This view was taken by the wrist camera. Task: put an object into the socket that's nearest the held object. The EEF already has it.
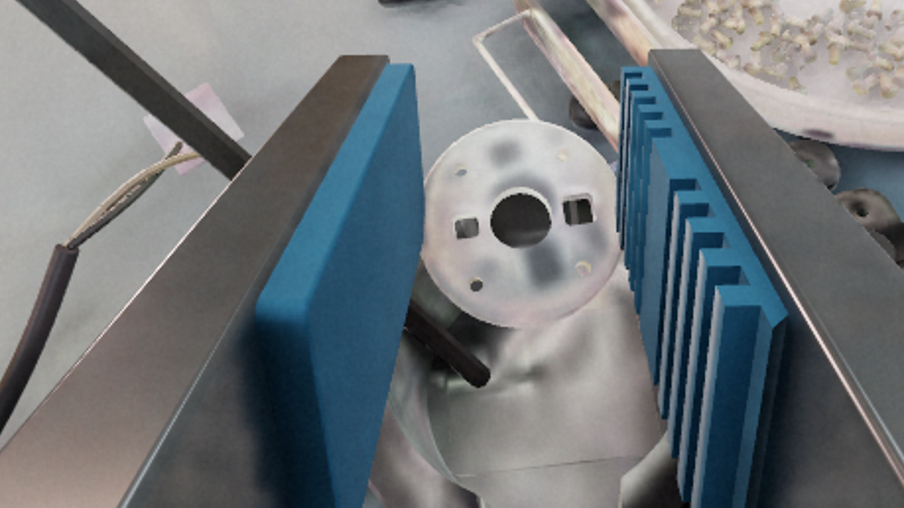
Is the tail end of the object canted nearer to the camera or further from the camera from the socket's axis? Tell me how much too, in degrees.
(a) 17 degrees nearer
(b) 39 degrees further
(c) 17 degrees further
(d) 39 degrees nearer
a
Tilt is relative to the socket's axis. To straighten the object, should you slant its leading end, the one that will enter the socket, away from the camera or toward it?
toward
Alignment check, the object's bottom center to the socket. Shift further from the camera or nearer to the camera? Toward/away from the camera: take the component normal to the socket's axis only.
Nearer
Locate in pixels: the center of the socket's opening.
(531, 334)
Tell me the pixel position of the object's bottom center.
(520, 222)
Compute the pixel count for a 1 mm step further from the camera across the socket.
7.9
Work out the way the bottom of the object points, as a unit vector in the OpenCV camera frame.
[0.04, 0.30, 0.95]
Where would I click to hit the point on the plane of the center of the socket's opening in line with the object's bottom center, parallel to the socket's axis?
(526, 244)
